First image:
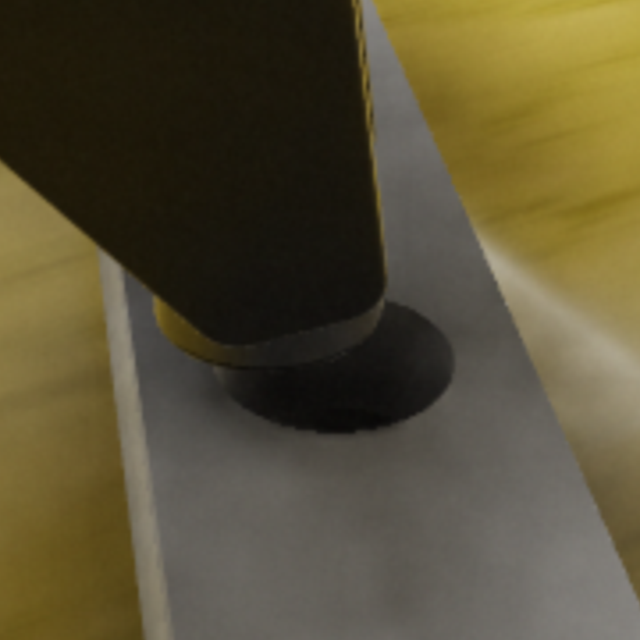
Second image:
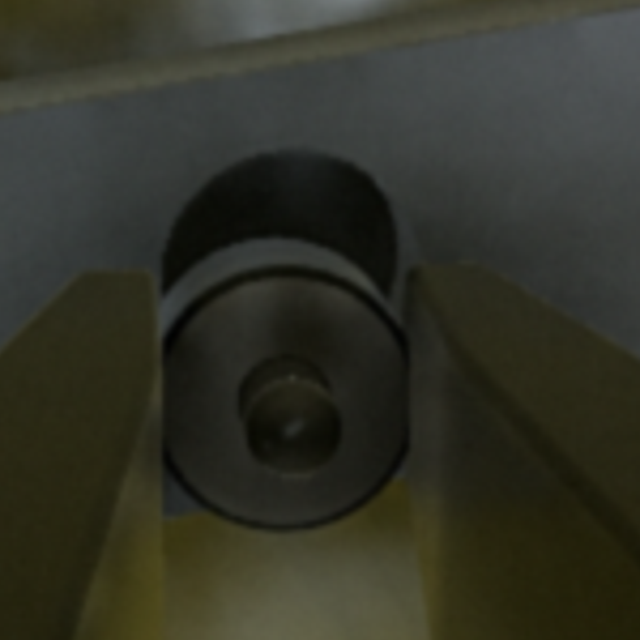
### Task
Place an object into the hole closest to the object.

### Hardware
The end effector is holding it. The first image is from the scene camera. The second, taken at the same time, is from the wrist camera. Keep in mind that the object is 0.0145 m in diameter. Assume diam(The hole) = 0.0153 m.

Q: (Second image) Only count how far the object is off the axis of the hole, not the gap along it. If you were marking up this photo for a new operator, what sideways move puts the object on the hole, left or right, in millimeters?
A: Right, 1 mm
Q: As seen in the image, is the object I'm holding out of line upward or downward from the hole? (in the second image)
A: downward
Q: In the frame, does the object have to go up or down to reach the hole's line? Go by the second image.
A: It has to go up in the frame.
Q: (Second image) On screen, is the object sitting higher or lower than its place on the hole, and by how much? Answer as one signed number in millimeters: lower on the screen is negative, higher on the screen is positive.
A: -4 mm
